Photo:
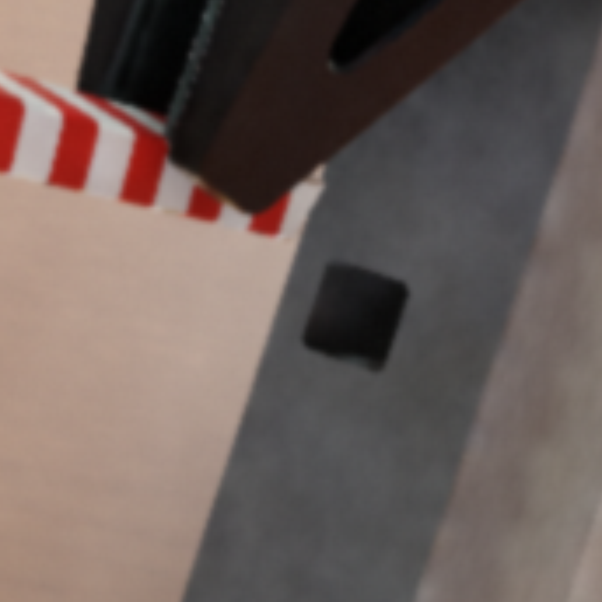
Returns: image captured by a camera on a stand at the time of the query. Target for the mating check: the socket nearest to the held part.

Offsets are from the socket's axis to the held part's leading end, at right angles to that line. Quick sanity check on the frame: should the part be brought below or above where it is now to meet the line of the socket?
Below
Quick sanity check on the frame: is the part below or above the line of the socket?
Above
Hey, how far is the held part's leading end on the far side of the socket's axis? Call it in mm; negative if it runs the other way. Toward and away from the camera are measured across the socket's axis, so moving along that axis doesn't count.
-0.5
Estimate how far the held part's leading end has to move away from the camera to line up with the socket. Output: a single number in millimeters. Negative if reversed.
0.5
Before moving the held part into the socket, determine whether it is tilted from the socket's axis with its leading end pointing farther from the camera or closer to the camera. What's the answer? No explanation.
closer
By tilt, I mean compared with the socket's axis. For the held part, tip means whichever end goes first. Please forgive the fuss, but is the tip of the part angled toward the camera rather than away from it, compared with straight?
Yes
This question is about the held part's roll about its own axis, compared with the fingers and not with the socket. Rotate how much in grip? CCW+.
+8°
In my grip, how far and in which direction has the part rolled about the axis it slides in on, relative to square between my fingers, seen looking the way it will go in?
8° clockwise
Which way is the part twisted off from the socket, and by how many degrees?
Clockwise, 16°
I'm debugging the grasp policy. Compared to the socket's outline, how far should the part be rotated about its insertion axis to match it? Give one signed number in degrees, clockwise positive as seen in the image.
-16°
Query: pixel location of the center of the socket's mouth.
(355, 315)
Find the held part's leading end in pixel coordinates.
(285, 194)
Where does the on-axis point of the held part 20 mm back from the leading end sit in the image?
(173, 165)
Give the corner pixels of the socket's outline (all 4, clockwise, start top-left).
(328, 256), (411, 285), (381, 374), (299, 345)
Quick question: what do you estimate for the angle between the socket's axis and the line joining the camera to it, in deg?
23
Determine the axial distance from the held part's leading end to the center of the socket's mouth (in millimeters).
23.9
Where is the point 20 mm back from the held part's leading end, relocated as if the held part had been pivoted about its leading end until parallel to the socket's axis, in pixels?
(193, 169)
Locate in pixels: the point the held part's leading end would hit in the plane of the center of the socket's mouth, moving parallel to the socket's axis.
(382, 221)
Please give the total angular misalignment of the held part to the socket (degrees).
6
